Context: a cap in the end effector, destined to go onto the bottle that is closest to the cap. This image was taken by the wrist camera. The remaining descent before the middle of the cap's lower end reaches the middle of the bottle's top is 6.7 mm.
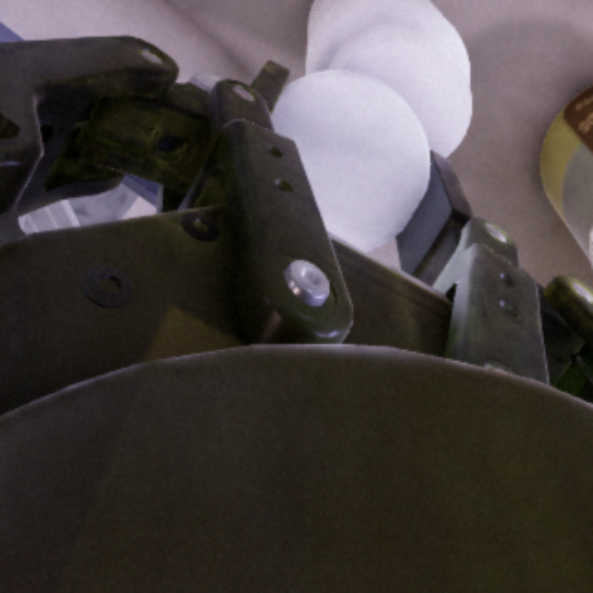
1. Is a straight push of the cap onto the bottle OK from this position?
Not yet. Tilt the cap's rear end 11° farther from the camera, pivoting on its leading end. Move the cap 19.2 mm right and 6.0 mm closer to the camera. Then push it straight on.
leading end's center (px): (337, 154)
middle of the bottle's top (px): (399, 110)
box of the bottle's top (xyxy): [326, 41, 472, 176]
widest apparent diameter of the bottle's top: 147 px
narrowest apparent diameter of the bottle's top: 133 px
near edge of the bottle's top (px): (387, 42)
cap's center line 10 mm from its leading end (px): (338, 166)
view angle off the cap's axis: 17°
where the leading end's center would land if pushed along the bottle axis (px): (336, 143)
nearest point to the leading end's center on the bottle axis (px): (403, 121)
